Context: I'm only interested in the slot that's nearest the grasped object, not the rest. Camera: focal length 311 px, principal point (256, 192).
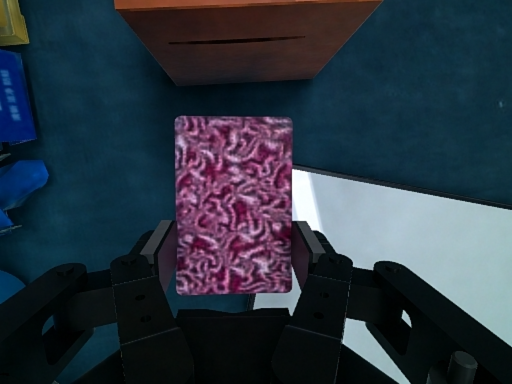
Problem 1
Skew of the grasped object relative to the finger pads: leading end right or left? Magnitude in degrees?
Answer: 0.7° left

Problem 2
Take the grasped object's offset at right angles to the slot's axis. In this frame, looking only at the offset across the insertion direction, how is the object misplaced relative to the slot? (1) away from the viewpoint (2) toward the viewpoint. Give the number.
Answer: 1

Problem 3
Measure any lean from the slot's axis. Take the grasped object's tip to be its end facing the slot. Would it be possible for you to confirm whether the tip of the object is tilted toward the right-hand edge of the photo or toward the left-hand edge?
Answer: It is tilted toward the right-hand edge.

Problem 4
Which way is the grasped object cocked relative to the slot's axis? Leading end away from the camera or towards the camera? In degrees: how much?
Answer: 3.9° away

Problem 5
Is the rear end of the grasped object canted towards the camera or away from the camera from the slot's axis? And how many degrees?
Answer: 3.9° towards

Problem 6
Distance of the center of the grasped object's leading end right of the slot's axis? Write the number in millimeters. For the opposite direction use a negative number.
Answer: -4.1

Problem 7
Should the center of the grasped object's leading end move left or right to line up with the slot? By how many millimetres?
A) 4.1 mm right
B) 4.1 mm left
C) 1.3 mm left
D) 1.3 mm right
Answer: A
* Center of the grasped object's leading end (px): (234, 116)
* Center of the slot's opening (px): (237, 41)
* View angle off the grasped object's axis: 78.1°
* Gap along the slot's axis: 31.2 mm
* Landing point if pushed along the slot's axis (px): (229, 50)
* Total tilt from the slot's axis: 5.5°
